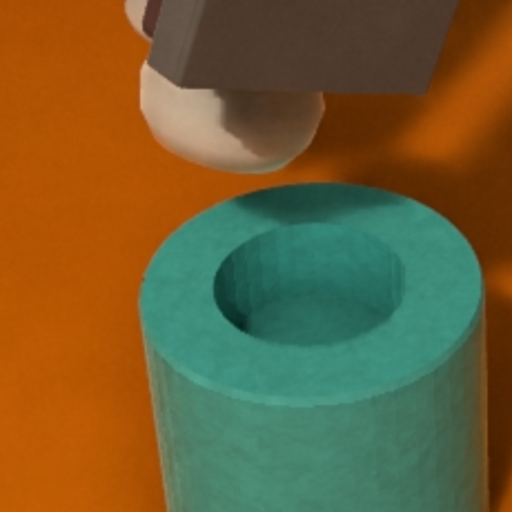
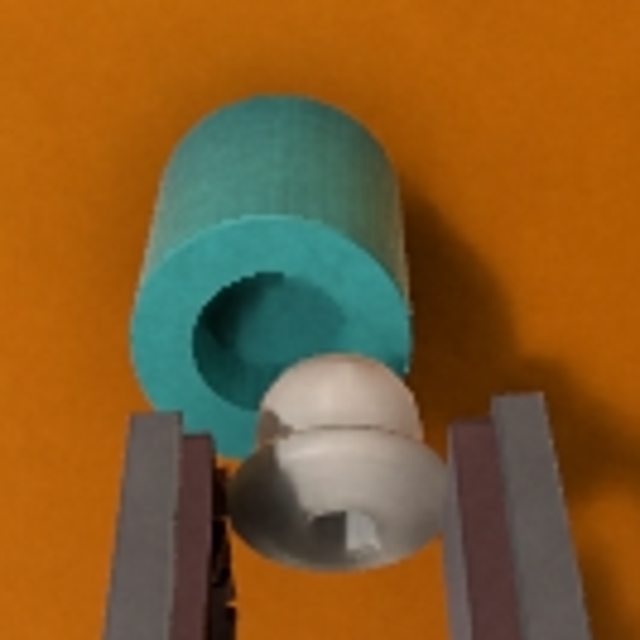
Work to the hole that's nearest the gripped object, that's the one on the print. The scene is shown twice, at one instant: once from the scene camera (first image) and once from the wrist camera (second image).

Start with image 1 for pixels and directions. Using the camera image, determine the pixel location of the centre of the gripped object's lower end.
[220, 142]
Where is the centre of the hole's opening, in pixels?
[309, 282]
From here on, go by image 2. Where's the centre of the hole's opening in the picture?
[271, 344]
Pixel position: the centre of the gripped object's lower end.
[336, 390]
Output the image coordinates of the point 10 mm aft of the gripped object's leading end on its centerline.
[340, 510]
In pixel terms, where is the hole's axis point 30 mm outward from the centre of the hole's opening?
[255, 609]
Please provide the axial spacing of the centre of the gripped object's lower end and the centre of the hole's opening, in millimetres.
11 mm
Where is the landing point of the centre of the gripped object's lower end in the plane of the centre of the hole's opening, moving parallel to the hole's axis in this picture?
[335, 314]
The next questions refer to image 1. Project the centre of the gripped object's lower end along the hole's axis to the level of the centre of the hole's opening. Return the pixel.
[232, 259]
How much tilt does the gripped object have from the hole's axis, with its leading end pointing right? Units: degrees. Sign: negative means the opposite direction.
-17
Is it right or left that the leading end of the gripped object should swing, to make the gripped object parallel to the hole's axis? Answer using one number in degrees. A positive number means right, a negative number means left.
17
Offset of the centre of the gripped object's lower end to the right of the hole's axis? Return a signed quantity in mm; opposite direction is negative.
-5
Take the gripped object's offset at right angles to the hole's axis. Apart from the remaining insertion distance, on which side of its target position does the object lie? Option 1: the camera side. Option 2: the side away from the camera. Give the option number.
2
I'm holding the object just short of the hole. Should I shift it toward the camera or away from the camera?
I should shift it toward the camera.
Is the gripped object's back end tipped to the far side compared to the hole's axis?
Yes
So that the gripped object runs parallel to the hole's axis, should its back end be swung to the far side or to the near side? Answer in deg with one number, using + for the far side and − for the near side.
-12
